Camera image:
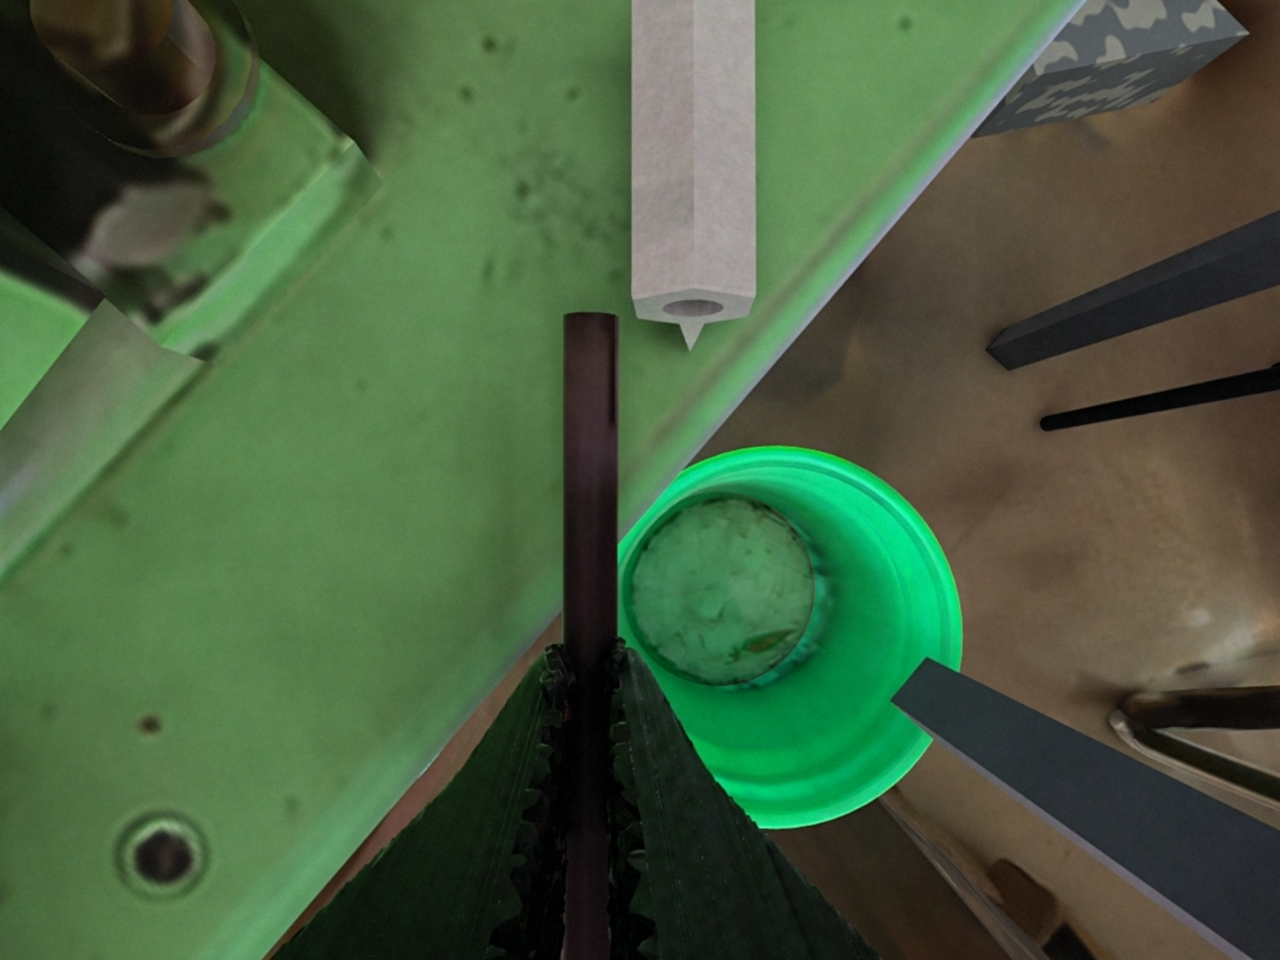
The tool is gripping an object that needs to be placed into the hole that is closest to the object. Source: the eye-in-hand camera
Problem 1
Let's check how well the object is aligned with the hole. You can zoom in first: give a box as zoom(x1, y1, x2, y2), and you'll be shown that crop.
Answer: zoom(400, 200, 880, 680)
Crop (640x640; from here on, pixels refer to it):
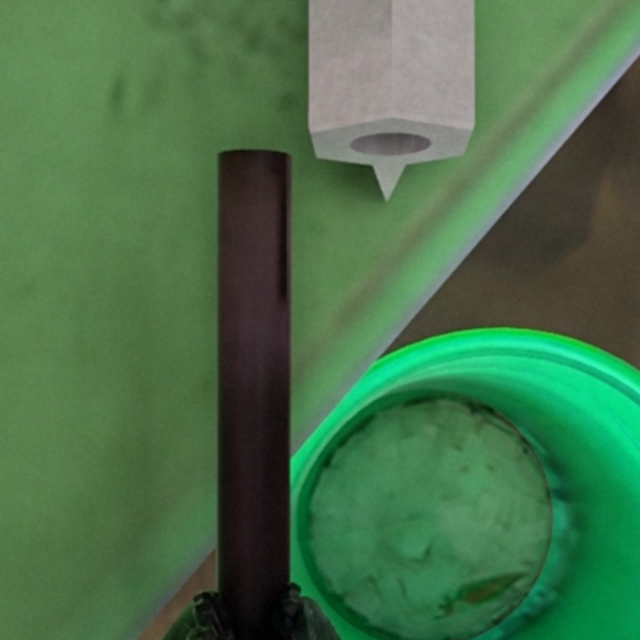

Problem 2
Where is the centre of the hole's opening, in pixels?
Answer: (390, 144)

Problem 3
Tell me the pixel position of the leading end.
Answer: (254, 155)

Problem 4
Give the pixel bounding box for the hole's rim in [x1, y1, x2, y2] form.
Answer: [348, 132, 432, 155]

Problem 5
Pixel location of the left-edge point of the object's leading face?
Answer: (215, 155)

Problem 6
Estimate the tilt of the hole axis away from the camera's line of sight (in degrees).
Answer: 74°

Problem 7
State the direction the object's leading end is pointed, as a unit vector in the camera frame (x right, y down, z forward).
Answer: [0.01, -1.00, -0.06]

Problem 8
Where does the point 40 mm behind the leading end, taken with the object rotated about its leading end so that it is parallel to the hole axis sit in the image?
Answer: (253, 555)

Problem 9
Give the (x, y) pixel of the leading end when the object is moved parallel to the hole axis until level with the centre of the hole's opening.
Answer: (254, 137)

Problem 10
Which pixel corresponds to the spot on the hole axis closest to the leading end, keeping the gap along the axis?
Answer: (390, 162)

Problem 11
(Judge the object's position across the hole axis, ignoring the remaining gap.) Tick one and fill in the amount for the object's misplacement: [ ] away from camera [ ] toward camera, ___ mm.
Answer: Toward camera, 2.8 mm

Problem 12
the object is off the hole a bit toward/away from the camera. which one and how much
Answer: toward, 2.8 mm

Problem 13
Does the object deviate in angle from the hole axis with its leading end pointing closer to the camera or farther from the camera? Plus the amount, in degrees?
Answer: closer, 5°
